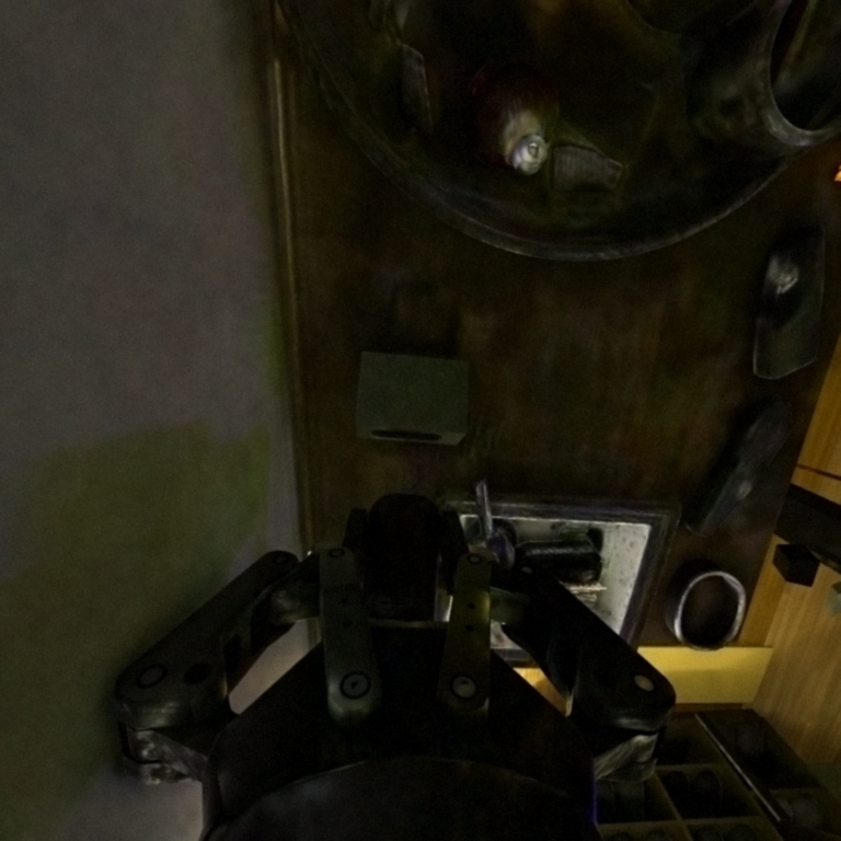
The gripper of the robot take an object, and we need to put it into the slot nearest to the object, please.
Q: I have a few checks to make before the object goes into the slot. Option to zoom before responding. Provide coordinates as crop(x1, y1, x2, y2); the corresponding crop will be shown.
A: crop(310, 350, 600, 640)
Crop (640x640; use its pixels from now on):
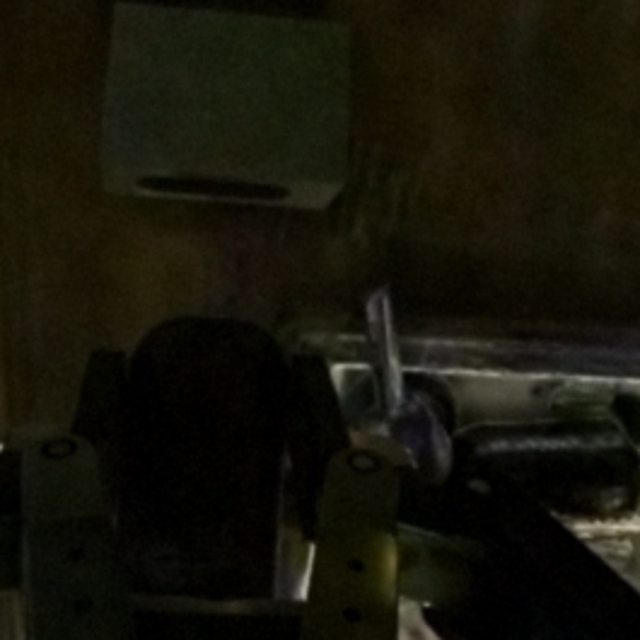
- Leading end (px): (212, 315)
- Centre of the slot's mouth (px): (212, 188)
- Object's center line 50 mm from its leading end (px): (196, 546)
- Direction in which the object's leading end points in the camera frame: [0.07, -0.99, 0.09]
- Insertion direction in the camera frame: [0.05, -0.96, 0.29]
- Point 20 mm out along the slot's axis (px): (207, 270)
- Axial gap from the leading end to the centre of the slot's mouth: 31.2 mm
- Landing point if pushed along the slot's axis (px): (221, 181)
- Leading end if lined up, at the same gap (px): (204, 318)
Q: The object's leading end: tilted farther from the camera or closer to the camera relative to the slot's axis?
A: Closer
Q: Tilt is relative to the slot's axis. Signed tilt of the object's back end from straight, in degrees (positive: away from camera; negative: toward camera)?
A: +12°
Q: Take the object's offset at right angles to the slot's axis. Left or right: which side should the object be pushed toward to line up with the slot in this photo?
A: left
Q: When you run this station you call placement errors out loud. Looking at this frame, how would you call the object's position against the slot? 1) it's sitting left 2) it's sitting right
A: 2
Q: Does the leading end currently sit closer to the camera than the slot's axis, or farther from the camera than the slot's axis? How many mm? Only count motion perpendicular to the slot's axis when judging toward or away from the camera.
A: Can't tell exactly from this view: probably between 13.0 mm closer and 3.0 mm closer. I'd look again from closer, or from another side.
